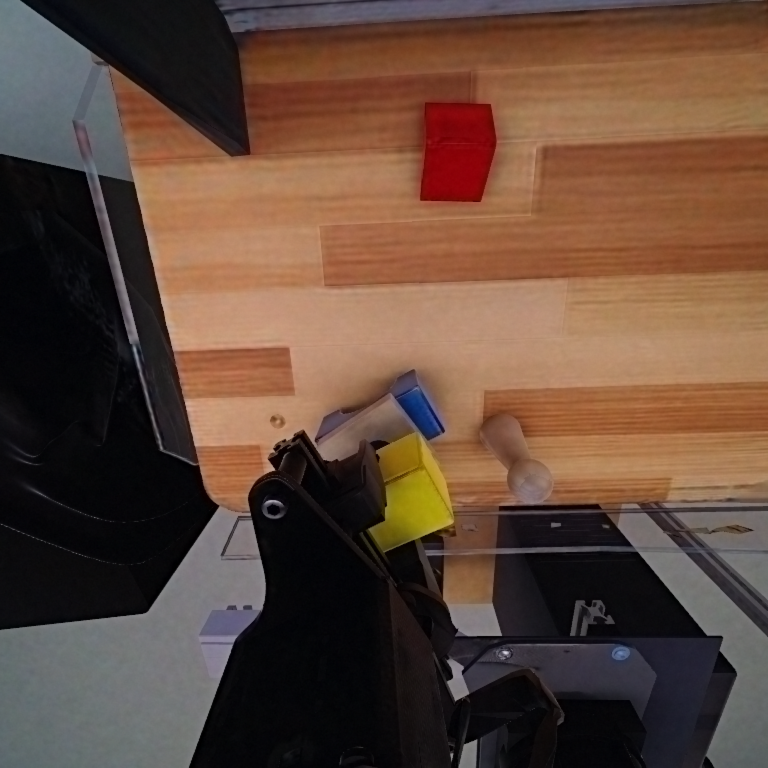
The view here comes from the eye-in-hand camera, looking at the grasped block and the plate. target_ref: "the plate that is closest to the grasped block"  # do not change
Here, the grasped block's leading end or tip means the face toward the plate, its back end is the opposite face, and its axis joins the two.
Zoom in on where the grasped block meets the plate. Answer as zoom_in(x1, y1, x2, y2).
zoom_in(270, 320, 500, 550)
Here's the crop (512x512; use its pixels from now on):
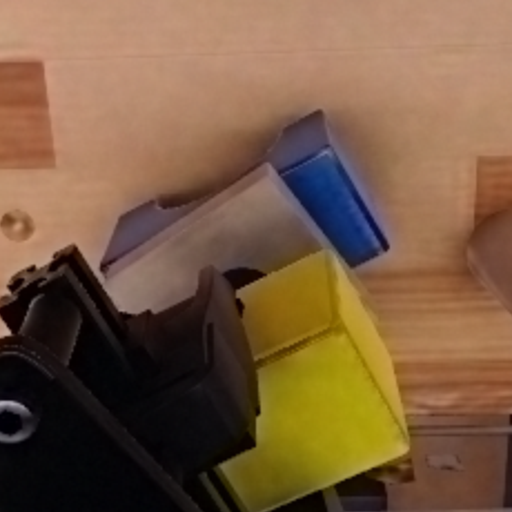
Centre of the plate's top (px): [241, 304]
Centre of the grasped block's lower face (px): [225, 364]
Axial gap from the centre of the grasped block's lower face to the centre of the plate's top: 18 mm
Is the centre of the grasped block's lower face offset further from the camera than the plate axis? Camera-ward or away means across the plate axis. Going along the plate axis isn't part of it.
Yes
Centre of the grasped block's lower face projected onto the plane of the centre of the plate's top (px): [229, 317]
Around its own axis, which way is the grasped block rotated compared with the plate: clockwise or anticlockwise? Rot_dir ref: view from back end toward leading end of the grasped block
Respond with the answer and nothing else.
Clockwise
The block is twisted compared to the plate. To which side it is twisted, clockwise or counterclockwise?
Clockwise
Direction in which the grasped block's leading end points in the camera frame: [0.02, -0.30, 0.95]
